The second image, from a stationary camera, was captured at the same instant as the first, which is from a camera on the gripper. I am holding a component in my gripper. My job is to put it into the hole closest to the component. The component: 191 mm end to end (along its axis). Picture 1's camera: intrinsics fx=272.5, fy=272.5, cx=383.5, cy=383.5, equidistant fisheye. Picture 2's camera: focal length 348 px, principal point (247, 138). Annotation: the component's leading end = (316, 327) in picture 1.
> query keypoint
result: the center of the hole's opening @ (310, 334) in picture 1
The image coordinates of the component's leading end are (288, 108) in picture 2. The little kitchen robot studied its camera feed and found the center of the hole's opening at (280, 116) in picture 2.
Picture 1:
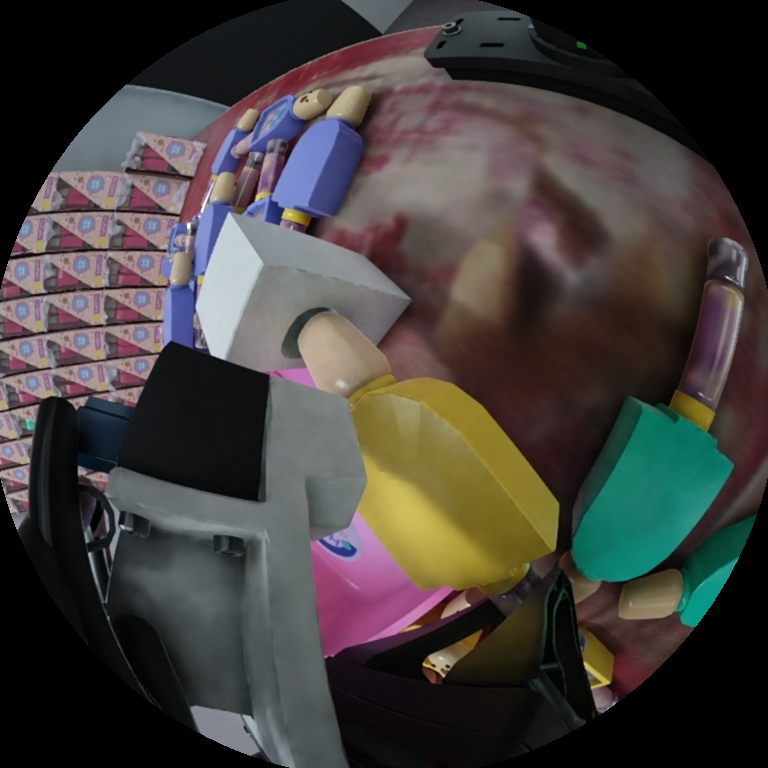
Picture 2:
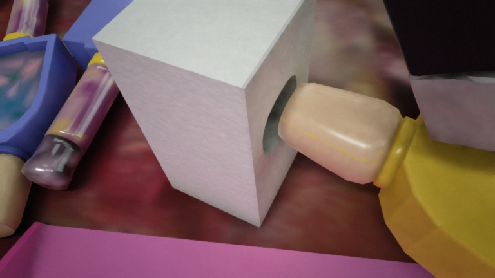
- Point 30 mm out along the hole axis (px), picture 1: (348, 387)
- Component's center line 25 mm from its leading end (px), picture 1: (350, 373)
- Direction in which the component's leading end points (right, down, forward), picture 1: [-0.59, -0.77, 0.25]
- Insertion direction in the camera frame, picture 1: [-0.59, -0.74, 0.31]
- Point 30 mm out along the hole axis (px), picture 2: (367, 146)
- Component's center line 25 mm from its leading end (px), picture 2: (356, 137)
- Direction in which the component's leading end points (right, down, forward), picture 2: [-0.86, -0.40, 0.30]
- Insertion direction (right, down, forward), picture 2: [-0.89, -0.34, 0.31]
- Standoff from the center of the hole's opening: 0.8 mm
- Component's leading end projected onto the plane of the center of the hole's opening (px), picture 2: (285, 107)
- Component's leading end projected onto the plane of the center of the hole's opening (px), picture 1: (316, 326)
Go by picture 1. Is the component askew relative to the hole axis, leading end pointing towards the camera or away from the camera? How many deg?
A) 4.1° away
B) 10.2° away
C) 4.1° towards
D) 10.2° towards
C
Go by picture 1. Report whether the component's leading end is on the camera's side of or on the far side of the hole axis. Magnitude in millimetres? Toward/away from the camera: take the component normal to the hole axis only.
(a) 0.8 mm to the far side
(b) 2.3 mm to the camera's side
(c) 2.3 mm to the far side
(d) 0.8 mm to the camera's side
b
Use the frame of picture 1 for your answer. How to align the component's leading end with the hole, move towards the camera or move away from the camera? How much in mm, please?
2.3 mm away
